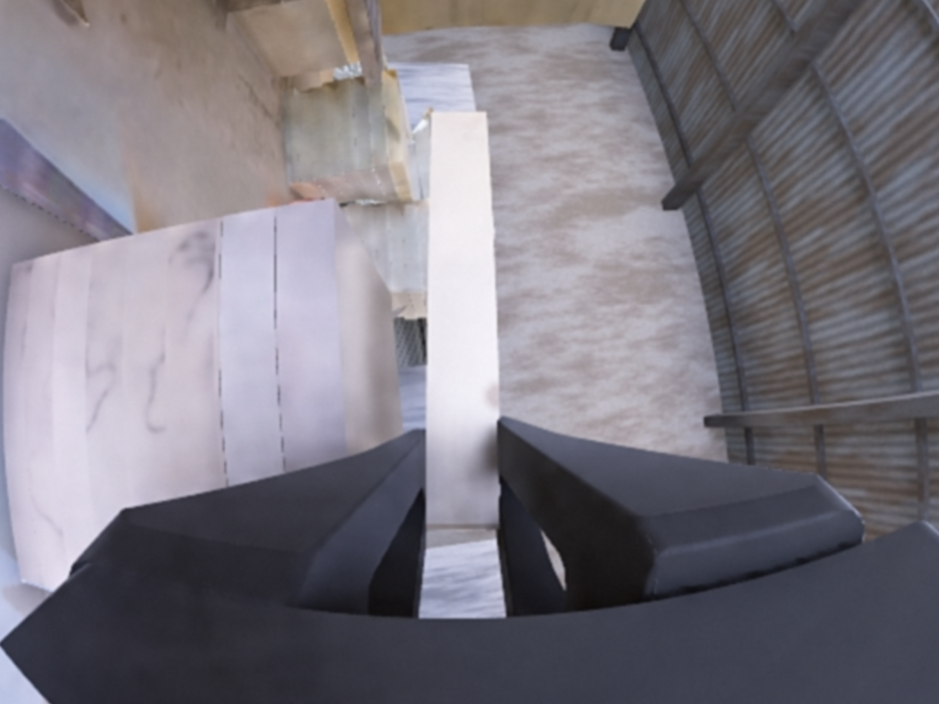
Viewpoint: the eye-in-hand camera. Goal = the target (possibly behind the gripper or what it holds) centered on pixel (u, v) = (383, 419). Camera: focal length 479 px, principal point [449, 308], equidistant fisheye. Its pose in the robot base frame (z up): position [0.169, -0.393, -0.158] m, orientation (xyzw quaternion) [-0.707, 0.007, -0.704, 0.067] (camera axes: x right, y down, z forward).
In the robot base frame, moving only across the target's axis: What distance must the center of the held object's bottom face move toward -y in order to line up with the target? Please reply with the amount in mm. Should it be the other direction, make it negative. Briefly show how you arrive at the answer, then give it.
Move toward the bottom of the picture ≈ 18.9 mm, along [-0.07, -1.00, 0.00]
Move further from the camera ≈ 0.5 mm, along [1.00, -0.07, 0.00]
y: 18.9 × -1.0 + 0.5 × -0.07 = -18.9 mm
=> 18.9
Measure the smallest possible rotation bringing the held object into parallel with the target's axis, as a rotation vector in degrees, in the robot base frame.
[-6, 0, 0]
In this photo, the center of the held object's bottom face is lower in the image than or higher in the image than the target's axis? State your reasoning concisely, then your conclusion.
Leading end at [437, 353], target at [383, 419]
Gap along the axis ≈ 19.0 mm
Pushed straight on, it lands at [377, 359]
Its miss has a component of 59.9 px toward the top of the picture
Scale that way ≈ 3.17 px/mm
Offset = 59.9 / 3.17 = 18.9 mm
=> higher
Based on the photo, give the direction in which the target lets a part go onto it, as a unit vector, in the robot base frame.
[0.00, 0.00, -1.00]
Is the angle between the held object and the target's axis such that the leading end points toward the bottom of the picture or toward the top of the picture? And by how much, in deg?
up, 6°
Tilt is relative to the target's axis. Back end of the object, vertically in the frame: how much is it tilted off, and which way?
6°, down
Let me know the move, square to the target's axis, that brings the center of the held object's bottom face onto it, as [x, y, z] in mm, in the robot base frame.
[-0.9, -18.9, 0.0]
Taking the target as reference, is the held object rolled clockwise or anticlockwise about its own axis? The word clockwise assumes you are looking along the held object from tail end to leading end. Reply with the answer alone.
clockwise
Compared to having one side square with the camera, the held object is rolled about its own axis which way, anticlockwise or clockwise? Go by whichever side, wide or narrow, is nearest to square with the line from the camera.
clockwise
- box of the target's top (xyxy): [332, 192, 415, 652]
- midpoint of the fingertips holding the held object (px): [460, 449]
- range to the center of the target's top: 15.2 cm
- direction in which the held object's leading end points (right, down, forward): [-1.00, 0.01, 0.01]
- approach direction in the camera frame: [-0.99, 0.10, 0.00]
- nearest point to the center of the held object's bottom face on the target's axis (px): [443, 413]
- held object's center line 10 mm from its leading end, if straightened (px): [469, 350]
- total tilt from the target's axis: 6°
